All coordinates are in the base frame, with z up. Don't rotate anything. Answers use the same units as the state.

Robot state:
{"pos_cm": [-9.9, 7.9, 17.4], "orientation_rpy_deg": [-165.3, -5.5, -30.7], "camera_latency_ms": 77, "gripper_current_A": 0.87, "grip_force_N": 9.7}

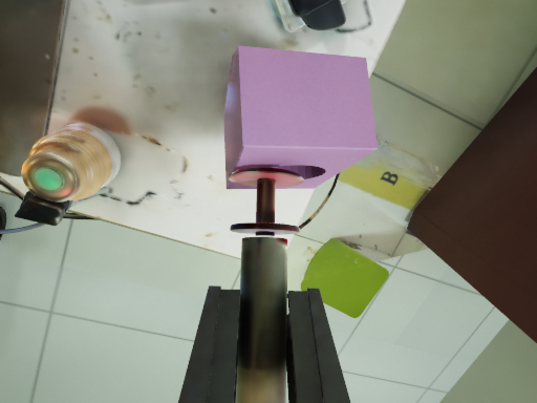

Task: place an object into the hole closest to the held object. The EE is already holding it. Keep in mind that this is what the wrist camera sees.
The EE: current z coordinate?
17.4 cm
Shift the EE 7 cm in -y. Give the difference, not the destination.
[0.0, -7.0, 0.0]
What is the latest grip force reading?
9.7 N
